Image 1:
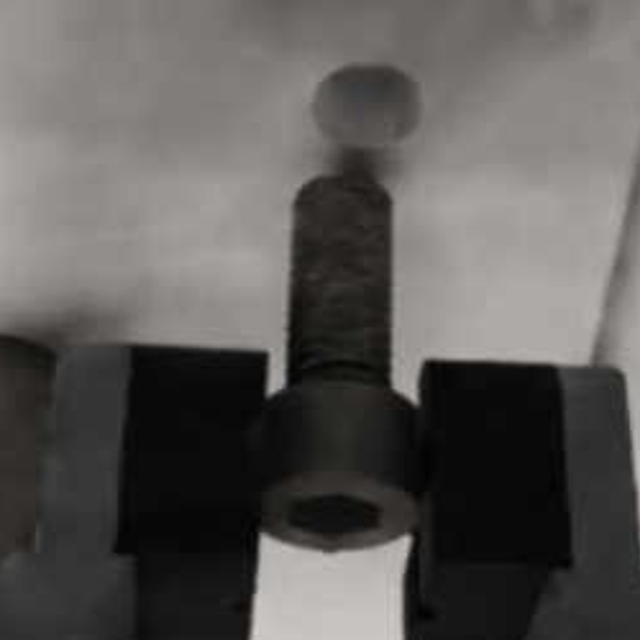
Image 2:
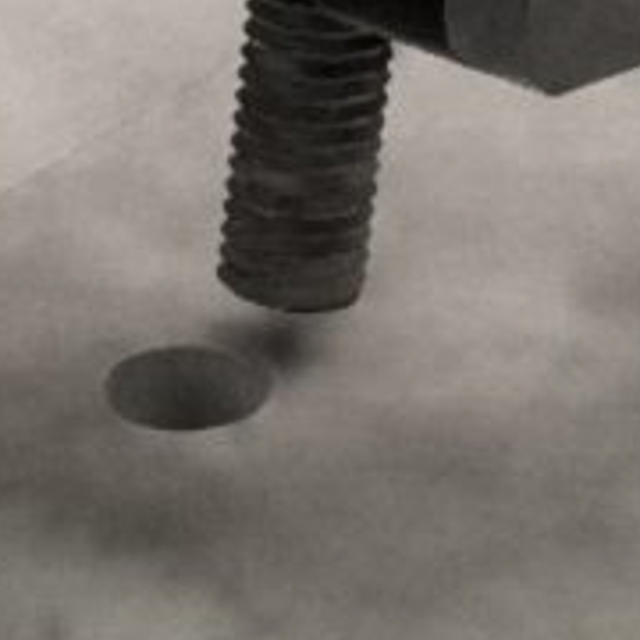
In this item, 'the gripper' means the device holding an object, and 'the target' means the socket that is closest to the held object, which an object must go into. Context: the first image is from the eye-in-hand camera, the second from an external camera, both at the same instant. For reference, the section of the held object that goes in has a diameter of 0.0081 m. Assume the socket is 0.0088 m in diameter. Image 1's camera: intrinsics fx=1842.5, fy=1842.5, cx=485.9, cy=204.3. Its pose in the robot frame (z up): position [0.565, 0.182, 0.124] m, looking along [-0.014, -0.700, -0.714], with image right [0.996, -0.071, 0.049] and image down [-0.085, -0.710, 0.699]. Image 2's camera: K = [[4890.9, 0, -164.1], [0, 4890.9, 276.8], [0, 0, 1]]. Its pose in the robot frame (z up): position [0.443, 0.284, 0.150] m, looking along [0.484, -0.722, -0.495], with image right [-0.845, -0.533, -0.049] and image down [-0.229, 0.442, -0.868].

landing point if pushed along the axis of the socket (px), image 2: (289, 344)
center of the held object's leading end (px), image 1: (342, 200)
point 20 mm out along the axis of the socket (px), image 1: (369, 288)
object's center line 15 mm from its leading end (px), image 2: (319, 28)
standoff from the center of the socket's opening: 3.7 mm
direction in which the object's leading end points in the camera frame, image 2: [-0.07, 0.92, 0.38]
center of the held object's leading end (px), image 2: (289, 286)
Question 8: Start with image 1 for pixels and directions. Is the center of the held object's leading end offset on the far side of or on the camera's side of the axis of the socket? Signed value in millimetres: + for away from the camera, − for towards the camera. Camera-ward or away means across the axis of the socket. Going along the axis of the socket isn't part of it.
6.9
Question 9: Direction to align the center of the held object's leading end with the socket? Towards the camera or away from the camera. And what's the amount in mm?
towards, 6.9 mm
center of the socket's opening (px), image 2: (185, 386)
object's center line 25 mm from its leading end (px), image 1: (336, 475)
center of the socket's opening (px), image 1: (368, 107)
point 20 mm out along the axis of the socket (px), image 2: (180, 59)
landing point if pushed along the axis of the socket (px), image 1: (343, 169)
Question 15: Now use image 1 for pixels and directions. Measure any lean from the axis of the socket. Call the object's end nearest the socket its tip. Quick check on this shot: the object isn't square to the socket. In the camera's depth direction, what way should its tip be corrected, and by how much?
Away from the camera, 10°
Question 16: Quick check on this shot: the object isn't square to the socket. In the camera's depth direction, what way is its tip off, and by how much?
Toward the camera, 10°
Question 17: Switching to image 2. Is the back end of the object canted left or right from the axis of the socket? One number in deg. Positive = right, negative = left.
6
